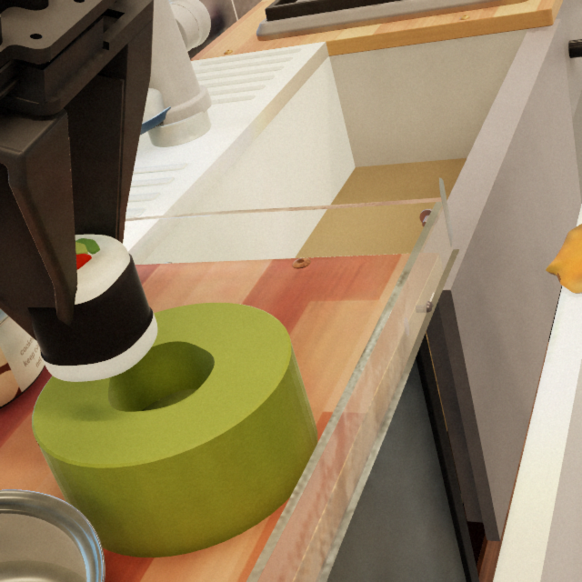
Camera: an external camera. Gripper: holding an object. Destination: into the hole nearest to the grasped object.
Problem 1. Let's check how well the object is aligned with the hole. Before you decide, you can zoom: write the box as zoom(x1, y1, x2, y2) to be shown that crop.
zoom(0, 200, 320, 520)
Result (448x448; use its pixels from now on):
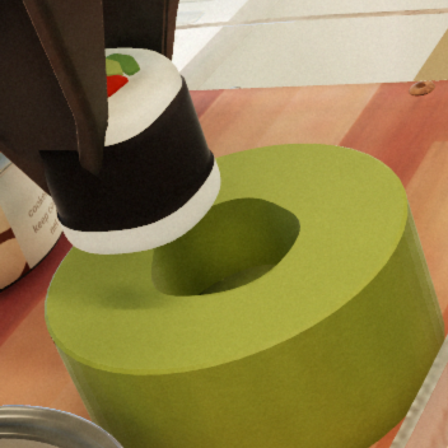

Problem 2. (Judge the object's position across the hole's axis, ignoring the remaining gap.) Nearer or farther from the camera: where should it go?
farther

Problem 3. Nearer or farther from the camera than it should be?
nearer

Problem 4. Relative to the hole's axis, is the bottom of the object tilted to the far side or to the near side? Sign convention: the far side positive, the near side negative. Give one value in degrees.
+5

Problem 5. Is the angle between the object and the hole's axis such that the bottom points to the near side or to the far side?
far side
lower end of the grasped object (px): [145, 204]
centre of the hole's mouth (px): [224, 244]
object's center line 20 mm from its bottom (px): [115, 126]
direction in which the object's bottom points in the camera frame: [0.20, 0.81, 0.55]
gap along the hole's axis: 20.0 mm
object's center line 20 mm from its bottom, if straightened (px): [111, 123]
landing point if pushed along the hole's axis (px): [177, 280]
